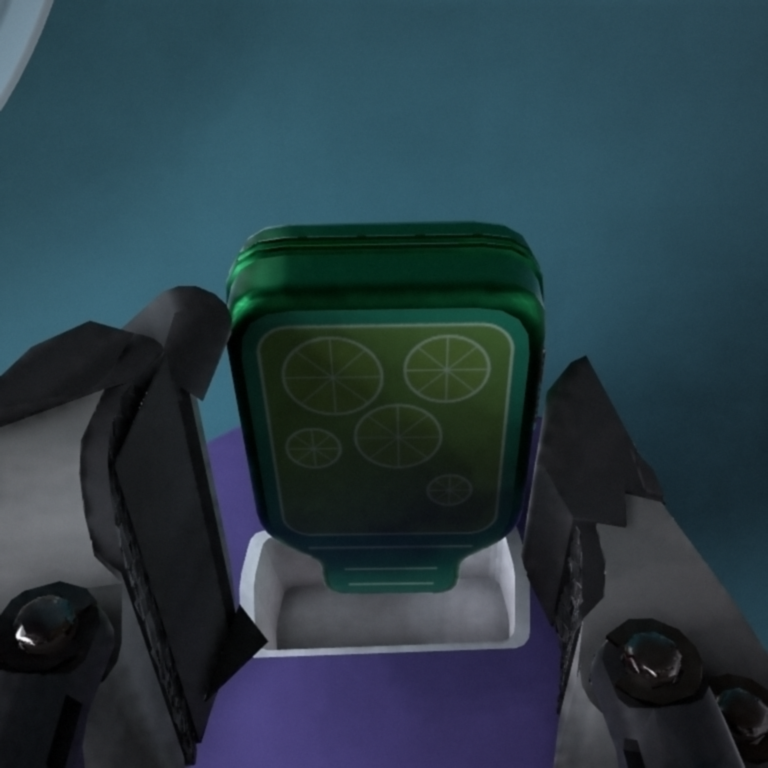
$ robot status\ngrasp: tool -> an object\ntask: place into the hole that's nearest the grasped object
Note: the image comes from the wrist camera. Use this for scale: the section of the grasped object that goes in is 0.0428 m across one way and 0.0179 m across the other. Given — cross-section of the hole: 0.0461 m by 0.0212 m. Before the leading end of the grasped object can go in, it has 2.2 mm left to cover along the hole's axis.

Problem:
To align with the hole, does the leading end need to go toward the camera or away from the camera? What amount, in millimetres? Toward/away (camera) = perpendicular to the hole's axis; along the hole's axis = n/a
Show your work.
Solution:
Leading end at [391, 559], hole at [383, 586]
Gap along the axis ≈ 2.2 mm
Pushed straight in, it lands at [392, 564]
Its miss has a component of 20.3 px away from the camera
Scale that way ≈ 5.31 px/mm
Offset = 20.3 / 5.31 = 3.8 mm
Final answer: toward, 3.8 mm

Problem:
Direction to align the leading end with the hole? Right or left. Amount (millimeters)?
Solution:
left, 2.2 mm

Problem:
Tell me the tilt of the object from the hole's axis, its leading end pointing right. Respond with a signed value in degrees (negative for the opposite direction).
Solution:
-5

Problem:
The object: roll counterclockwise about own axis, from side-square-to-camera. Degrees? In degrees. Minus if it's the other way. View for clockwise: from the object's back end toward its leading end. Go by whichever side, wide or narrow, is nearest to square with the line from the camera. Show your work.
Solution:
Across its leading end, its midline runs from [328, 559] to [454, 558]
Square to the camera, that would run from [328, 560] to [454, 557]
So it's rolled about 1° clockwise
Final answer: -1

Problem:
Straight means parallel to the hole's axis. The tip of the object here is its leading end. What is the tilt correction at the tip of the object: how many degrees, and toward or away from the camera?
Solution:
12° away from the camera

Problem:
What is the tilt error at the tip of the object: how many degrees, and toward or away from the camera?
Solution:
12° toward the camera

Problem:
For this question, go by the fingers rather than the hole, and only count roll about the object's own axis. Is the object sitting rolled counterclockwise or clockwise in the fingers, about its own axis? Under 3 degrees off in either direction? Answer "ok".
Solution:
ok

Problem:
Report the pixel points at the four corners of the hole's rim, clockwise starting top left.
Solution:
[258, 536], [509, 525], [521, 640], [249, 651]

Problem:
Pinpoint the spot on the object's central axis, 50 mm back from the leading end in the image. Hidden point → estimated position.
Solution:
[385, 338]

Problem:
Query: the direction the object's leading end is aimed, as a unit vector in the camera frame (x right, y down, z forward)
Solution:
[0.02, 0.74, 0.67]

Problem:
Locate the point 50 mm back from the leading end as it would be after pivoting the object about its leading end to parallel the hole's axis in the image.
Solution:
[366, 399]

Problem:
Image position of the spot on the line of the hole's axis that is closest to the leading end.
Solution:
[382, 581]
